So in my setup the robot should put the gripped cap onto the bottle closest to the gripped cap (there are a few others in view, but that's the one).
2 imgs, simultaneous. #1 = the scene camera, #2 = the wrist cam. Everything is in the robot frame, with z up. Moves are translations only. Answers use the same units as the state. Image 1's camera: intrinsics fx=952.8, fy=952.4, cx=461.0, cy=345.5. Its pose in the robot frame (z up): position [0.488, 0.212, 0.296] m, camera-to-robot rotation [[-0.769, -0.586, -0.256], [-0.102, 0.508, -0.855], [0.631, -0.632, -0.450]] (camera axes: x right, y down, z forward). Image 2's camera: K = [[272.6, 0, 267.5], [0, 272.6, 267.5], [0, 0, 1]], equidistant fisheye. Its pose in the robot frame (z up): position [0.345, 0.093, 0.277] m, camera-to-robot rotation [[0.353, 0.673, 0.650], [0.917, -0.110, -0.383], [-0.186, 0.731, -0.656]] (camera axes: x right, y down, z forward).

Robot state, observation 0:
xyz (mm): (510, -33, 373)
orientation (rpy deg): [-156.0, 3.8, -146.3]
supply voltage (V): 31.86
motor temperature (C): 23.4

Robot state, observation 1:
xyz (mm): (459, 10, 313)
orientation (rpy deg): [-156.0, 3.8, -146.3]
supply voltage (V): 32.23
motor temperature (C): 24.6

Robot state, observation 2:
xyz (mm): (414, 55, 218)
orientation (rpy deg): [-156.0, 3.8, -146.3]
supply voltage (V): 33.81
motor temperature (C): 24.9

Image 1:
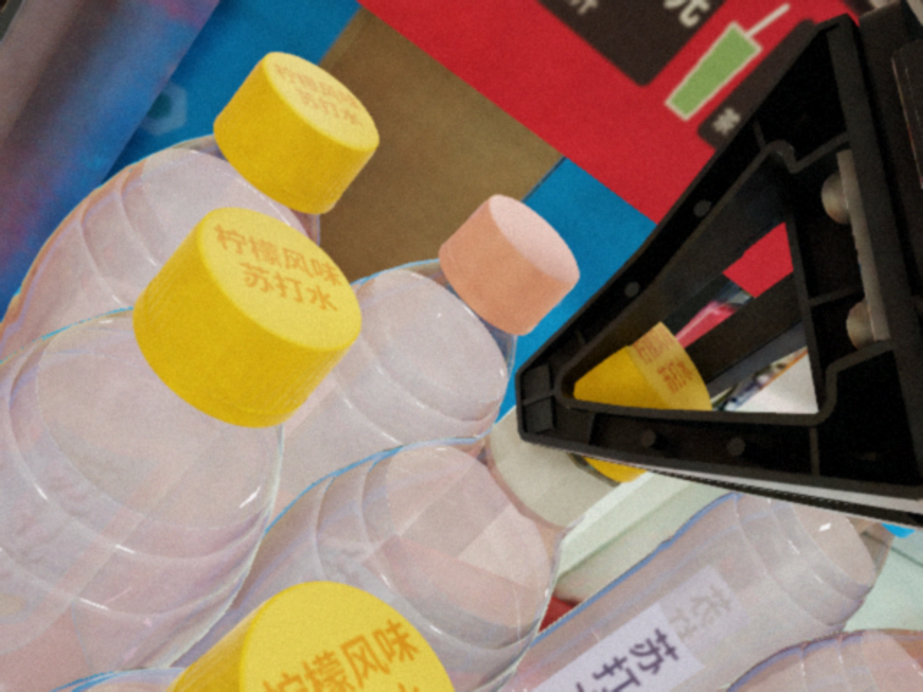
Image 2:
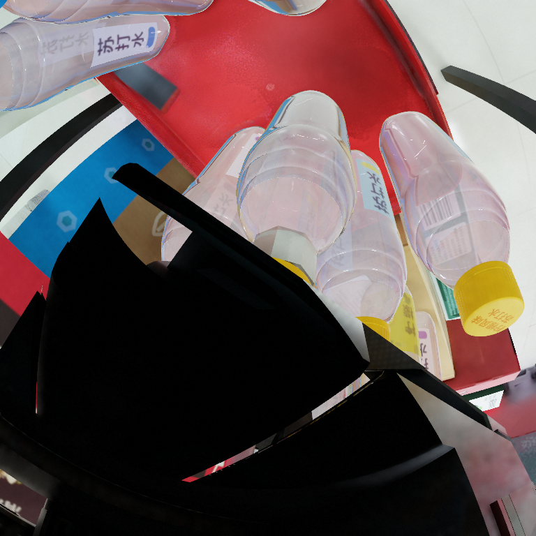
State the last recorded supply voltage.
33.81 V
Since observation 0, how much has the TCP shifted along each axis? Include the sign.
(-96, 88, -155)
